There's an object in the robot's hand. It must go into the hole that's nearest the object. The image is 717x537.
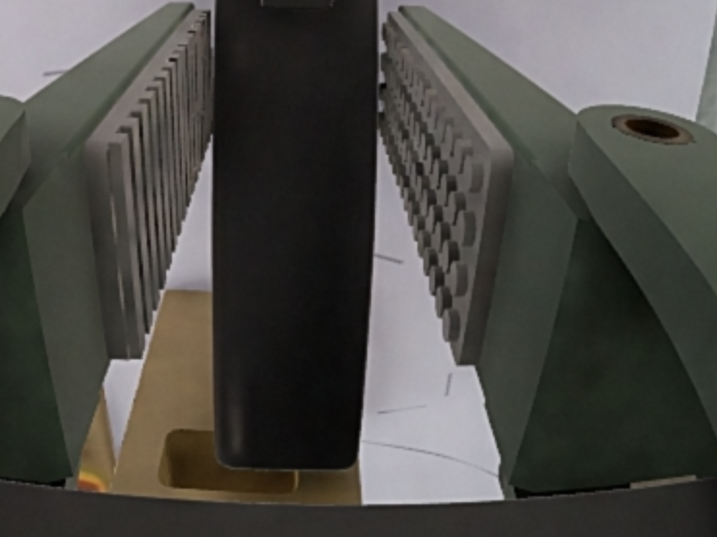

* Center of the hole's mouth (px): (229, 460)
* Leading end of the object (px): (286, 449)
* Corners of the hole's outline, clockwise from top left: (167, 427), (298, 434), (297, 494), (155, 486)
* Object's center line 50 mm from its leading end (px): (292, 220)
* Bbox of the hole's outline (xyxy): [155, 427, 298, 494]
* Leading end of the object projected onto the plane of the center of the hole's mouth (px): (285, 468)
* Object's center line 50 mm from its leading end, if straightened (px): (297, 244)
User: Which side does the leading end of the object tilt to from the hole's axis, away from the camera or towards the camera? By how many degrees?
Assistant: Towards, 12°
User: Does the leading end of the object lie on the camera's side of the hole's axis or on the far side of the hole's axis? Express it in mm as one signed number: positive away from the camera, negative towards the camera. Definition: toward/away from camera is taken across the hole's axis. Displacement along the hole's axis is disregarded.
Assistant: -2.0
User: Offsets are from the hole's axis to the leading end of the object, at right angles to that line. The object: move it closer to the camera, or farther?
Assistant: Farther
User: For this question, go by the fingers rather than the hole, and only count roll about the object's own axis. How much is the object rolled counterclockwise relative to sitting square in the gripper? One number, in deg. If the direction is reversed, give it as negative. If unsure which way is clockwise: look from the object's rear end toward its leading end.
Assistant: 0
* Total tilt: 12°
